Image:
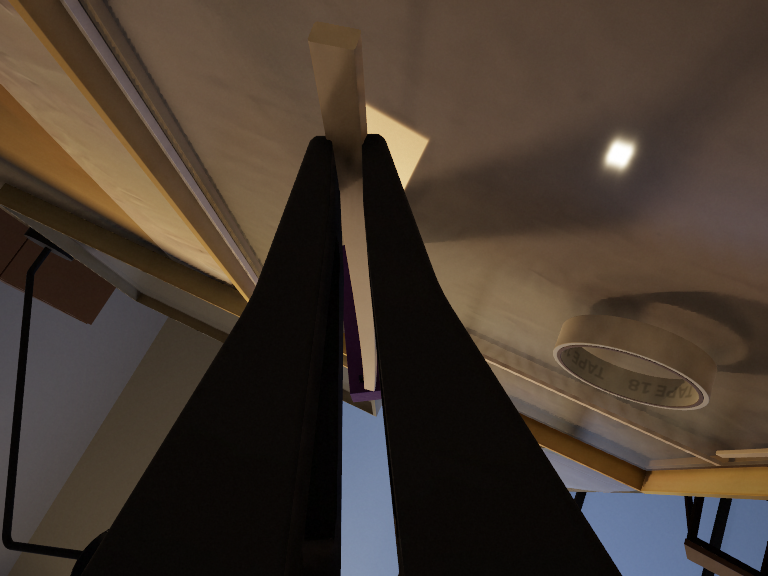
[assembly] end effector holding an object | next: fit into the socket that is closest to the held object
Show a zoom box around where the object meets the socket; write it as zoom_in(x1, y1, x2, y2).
zoom_in(310, 340, 410, 440)
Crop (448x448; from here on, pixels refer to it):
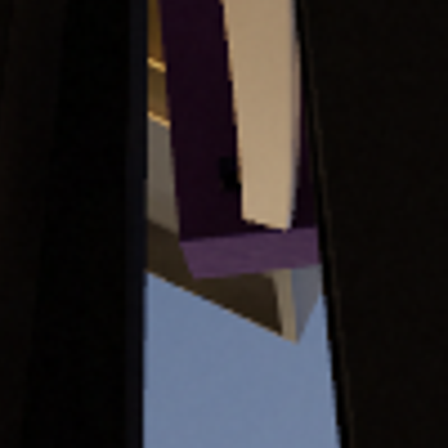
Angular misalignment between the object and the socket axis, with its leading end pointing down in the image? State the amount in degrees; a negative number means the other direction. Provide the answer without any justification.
1
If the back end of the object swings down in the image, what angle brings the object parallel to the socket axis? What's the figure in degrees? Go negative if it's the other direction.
1
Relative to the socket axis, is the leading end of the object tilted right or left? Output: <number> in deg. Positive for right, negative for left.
0
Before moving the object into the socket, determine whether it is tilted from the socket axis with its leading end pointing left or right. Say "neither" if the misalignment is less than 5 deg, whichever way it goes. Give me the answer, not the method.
neither
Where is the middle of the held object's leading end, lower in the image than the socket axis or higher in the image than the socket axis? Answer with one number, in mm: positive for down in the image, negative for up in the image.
5.5
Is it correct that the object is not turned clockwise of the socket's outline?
No
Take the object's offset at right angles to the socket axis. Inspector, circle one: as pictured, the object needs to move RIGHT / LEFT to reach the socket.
Left
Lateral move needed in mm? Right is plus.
-2.7 mm
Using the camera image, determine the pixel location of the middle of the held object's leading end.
[268, 212]
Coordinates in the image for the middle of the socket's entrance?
[247, 171]
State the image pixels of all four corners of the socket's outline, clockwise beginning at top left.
[216, 157], [274, 150], [278, 185], [220, 191]
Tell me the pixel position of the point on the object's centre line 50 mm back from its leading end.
[260, 130]
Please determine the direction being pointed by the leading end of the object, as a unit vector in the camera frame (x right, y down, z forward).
[-0.01, 0.34, 0.94]
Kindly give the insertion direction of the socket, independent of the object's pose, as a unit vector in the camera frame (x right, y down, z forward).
[0.00, 0.33, 0.94]
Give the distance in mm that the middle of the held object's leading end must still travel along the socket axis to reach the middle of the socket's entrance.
Can't tell exactly from nearly end-on: roughly 0 to 15 mm. A look from the side would help.
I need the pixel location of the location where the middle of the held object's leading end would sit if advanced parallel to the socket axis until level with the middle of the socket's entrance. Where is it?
[269, 215]
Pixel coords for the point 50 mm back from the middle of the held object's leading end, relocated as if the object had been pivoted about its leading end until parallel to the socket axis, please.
[258, 136]
